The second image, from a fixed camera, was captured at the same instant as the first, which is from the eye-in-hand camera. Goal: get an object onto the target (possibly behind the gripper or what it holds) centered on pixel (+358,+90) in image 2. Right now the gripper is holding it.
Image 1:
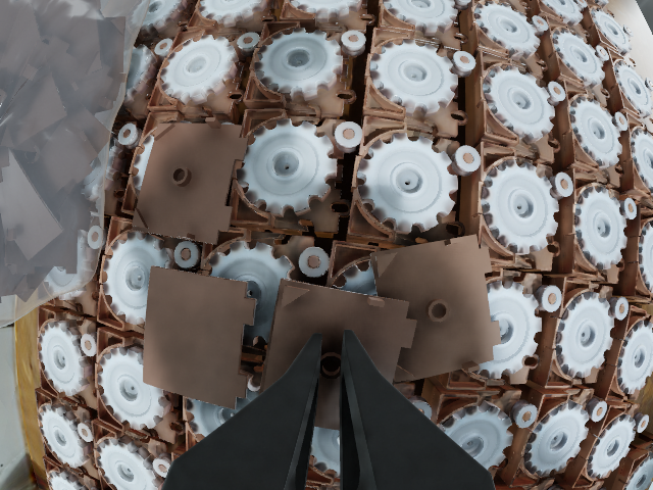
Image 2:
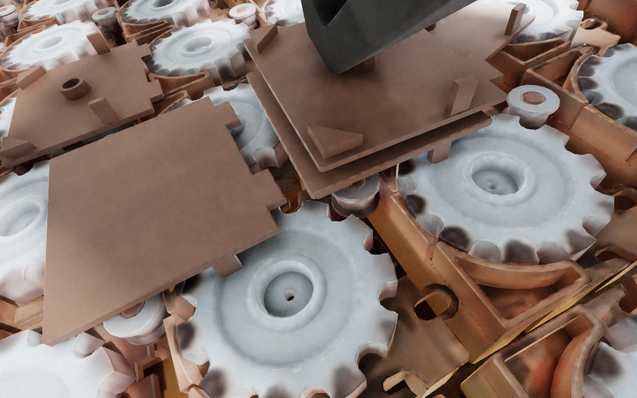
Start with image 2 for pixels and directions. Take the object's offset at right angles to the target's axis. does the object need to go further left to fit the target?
yes
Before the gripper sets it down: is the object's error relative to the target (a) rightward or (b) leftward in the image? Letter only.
a
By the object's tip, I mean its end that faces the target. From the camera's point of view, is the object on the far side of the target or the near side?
The far side
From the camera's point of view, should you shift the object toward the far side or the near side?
The near side
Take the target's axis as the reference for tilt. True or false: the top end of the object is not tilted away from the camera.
True
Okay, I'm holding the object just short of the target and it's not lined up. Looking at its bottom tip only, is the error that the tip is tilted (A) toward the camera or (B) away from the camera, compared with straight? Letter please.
B
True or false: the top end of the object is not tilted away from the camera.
True
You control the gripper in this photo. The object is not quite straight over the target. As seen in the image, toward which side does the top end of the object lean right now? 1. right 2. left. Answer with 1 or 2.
1
